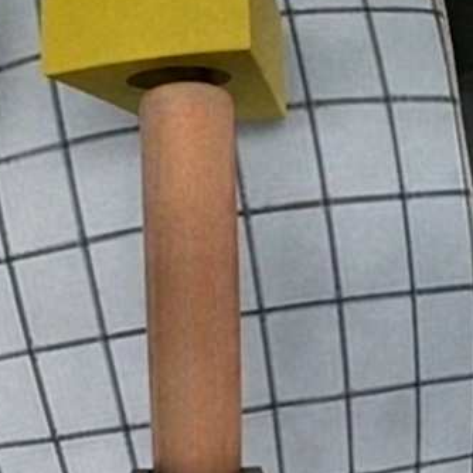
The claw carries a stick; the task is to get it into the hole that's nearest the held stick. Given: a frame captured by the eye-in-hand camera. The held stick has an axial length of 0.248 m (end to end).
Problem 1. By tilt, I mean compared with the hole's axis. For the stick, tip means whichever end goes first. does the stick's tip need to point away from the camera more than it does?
no
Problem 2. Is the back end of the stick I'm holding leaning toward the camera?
Yes.
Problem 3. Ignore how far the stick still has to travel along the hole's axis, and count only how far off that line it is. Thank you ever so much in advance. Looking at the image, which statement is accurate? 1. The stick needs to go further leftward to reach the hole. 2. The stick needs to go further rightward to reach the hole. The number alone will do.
1
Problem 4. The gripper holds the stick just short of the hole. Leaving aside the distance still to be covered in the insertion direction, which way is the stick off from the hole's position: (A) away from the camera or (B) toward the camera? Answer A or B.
B
